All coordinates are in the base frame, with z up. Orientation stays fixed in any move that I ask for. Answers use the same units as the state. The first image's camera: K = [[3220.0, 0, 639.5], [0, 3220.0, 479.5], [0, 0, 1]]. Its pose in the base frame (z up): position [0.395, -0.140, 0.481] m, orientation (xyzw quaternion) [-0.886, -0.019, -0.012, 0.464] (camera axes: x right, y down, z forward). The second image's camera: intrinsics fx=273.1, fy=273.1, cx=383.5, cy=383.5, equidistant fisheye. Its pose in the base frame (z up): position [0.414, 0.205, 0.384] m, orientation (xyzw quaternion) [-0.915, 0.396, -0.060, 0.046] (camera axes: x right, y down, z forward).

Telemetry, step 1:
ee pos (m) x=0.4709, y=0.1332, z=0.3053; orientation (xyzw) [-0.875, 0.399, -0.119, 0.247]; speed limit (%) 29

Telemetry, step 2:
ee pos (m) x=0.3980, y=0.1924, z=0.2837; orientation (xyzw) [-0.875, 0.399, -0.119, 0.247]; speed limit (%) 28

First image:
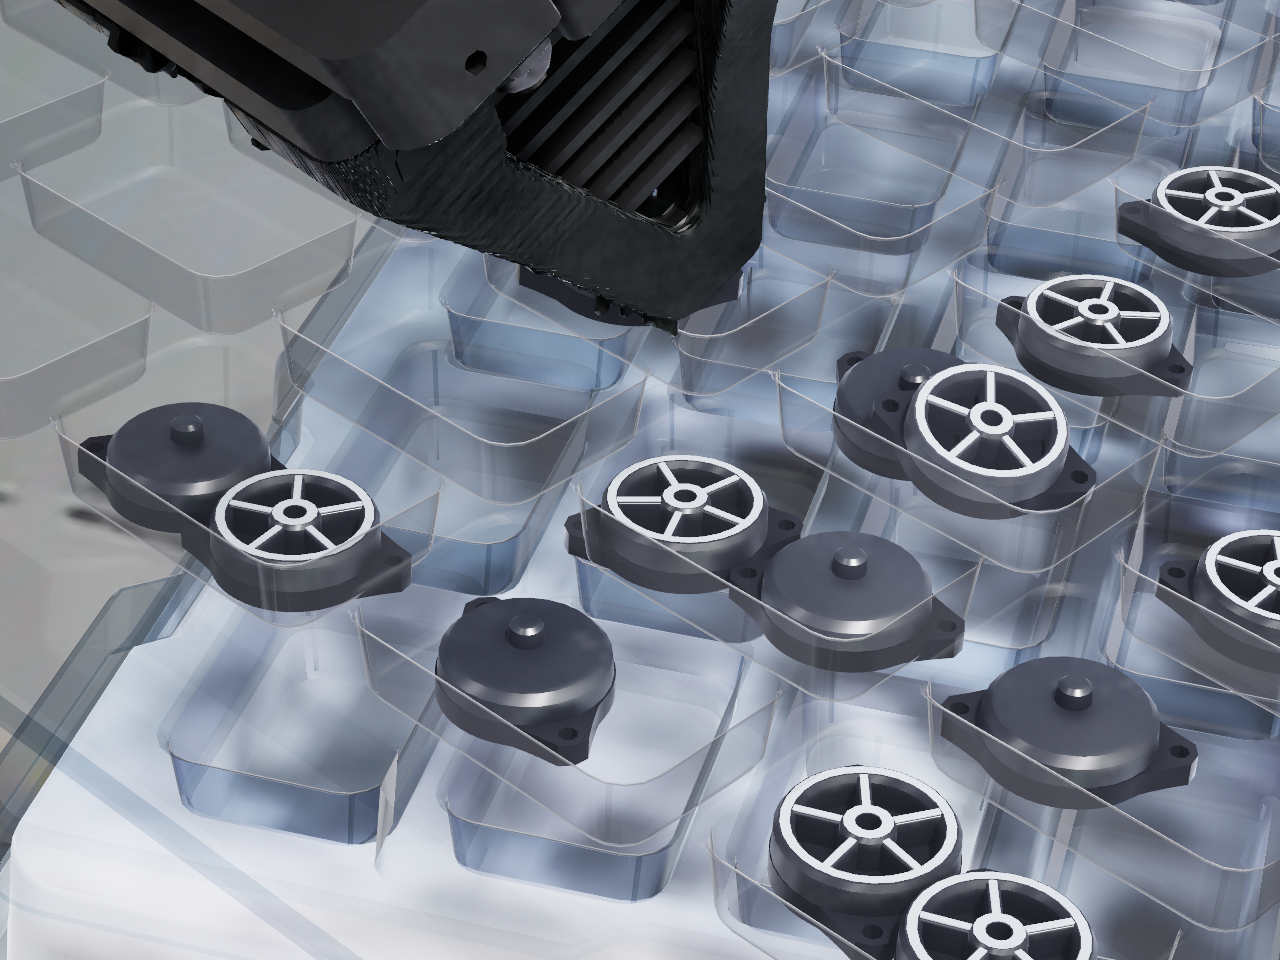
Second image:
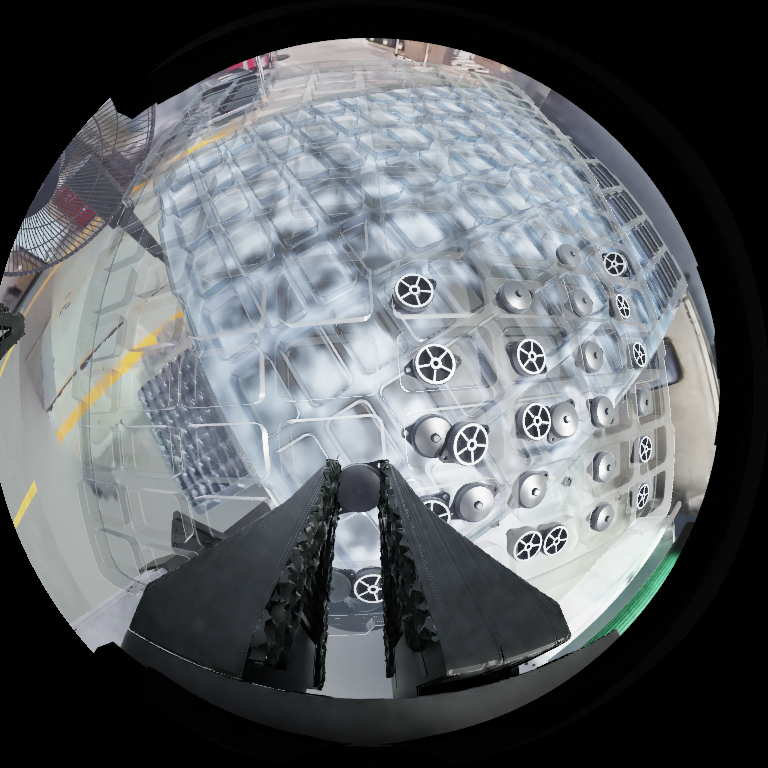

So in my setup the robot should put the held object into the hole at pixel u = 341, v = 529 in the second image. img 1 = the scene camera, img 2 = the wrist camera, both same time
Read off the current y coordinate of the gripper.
0.1924

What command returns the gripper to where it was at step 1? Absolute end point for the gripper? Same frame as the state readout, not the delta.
x=0.4709, y=0.1332, z=0.3053

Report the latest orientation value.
[-0.875, 0.399, -0.119, 0.247]
